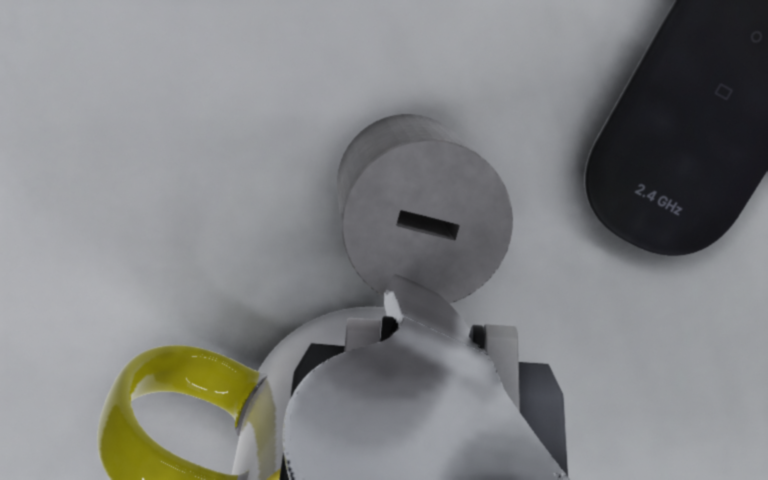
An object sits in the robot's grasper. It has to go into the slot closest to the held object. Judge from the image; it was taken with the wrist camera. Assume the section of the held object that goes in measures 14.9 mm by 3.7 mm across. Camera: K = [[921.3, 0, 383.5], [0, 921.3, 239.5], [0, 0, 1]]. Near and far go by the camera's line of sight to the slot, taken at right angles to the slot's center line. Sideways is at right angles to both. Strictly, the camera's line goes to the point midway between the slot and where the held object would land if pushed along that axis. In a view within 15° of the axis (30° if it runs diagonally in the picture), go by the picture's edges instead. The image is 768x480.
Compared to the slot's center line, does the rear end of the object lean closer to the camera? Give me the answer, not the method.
yes
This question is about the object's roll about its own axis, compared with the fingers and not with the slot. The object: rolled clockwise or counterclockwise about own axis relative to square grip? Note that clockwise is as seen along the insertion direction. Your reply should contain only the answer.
clockwise
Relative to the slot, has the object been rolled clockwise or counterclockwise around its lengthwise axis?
clockwise
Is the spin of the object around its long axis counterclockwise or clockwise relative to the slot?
clockwise
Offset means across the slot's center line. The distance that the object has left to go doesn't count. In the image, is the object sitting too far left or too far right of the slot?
Left
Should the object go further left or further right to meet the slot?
right
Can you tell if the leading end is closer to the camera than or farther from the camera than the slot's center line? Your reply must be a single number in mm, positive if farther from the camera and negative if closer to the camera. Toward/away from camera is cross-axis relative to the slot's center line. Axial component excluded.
14
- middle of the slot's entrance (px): (428, 225)
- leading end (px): (413, 289)
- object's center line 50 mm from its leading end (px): (420, 305)
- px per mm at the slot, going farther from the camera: 3.9
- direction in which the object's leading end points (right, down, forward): [0.01, -0.01, 1.00]
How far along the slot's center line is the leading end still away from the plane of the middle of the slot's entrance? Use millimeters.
Can't tell exactly when looking along the axis: roughly 0 to 15 mm. A side view would settle it.
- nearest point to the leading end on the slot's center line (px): (428, 226)
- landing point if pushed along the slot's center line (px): (413, 287)
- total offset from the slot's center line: 17 mm
